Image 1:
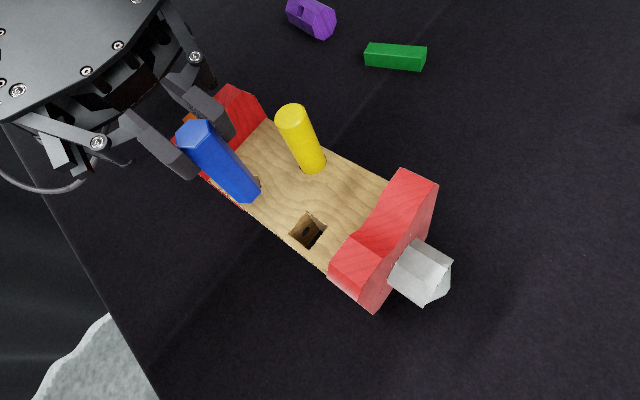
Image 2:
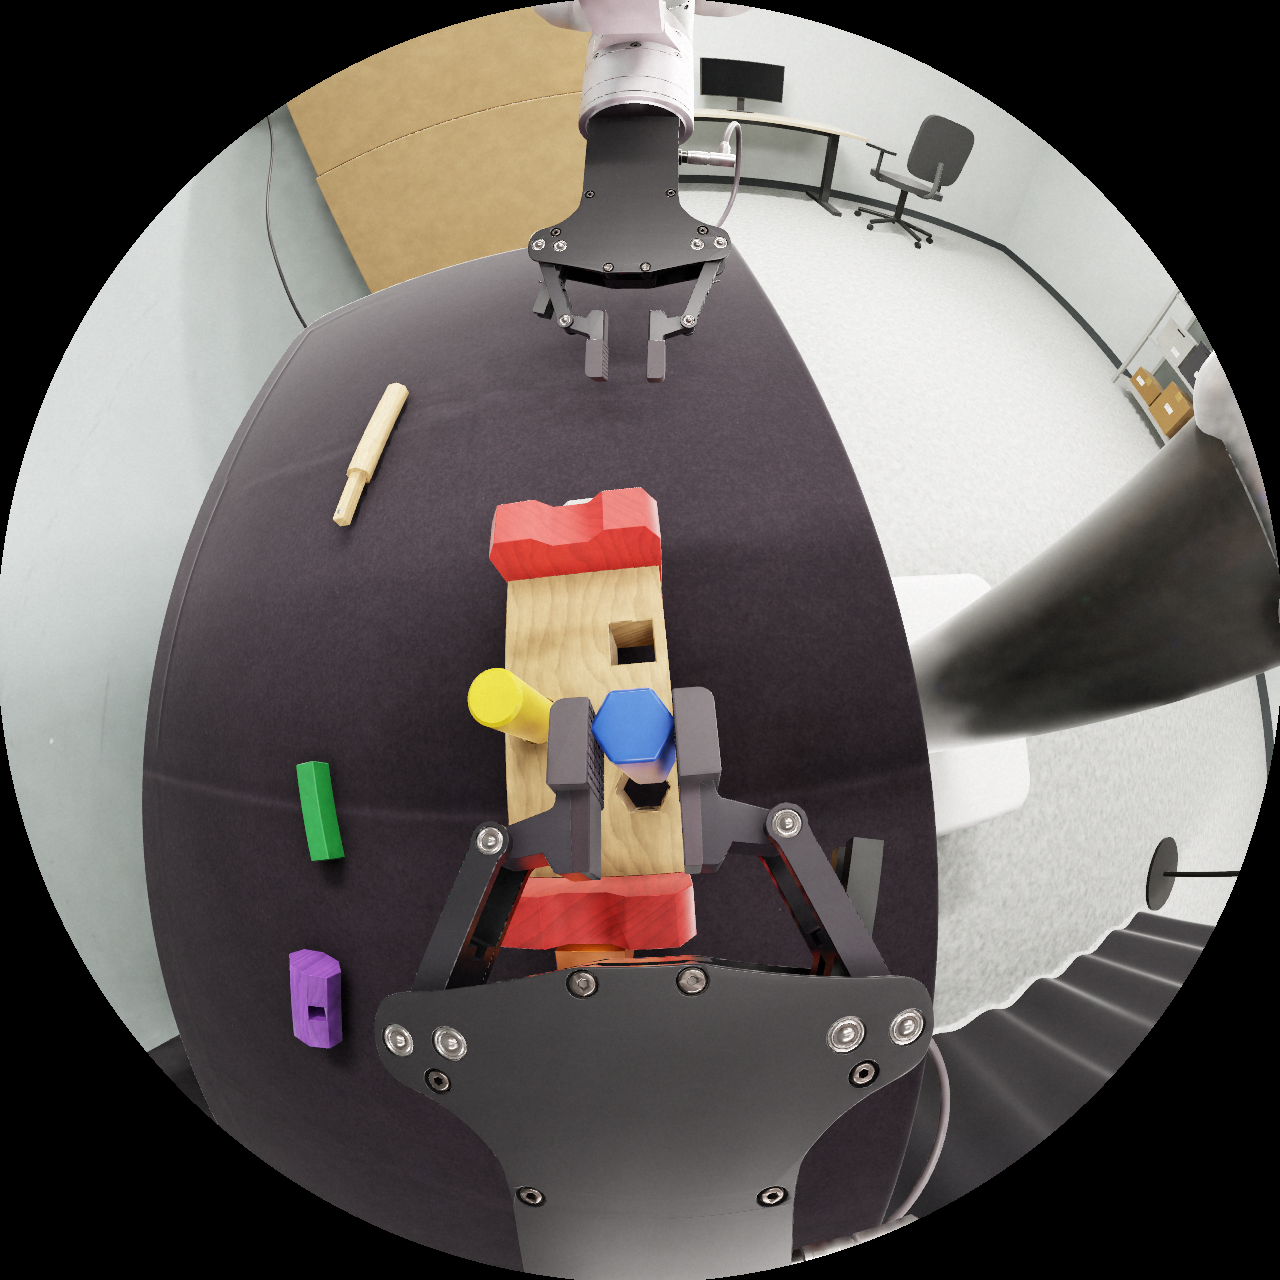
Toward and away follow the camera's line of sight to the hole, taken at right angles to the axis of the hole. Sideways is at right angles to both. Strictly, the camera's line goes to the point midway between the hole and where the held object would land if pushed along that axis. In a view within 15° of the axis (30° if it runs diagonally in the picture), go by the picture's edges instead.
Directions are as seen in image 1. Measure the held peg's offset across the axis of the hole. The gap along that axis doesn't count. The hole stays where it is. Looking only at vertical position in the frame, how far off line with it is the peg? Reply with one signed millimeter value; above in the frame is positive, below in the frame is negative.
-2 mm
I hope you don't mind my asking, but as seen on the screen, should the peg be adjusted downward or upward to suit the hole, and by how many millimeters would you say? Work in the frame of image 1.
Upward, 2 mm
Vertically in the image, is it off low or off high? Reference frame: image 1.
Low
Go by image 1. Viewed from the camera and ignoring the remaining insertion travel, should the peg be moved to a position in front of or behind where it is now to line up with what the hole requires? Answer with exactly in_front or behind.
behind
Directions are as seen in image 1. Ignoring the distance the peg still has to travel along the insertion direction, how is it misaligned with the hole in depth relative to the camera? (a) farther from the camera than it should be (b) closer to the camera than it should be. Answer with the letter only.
b
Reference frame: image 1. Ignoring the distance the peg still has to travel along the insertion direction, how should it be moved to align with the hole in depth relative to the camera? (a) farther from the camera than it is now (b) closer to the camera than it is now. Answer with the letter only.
a
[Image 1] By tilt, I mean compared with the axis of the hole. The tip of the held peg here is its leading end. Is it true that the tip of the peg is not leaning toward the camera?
Yes
